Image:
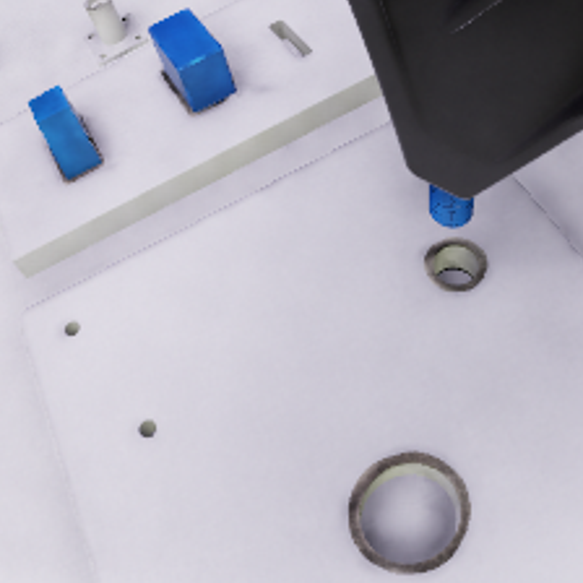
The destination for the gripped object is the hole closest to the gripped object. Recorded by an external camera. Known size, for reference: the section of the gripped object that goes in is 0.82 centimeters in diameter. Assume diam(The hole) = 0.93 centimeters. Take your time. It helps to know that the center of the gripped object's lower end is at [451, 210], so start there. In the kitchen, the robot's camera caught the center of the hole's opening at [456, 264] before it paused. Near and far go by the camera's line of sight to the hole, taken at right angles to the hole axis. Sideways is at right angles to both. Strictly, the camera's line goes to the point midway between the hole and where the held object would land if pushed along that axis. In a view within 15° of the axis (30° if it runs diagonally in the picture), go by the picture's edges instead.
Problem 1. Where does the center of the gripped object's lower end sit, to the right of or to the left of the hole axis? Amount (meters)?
Left, 0.0016 m
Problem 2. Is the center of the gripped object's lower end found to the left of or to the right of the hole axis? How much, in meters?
Left, 0.0016 m
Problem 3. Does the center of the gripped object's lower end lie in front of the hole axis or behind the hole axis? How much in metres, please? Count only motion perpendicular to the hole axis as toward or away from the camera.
Behind, 0.0008 m
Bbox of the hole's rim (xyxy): [433, 244, 478, 284]
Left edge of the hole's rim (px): [433, 262]
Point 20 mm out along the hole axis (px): [460, 202]
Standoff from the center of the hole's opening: 0.0163 m
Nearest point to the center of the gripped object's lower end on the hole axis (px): [459, 215]
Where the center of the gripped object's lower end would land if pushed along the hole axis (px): [448, 259]
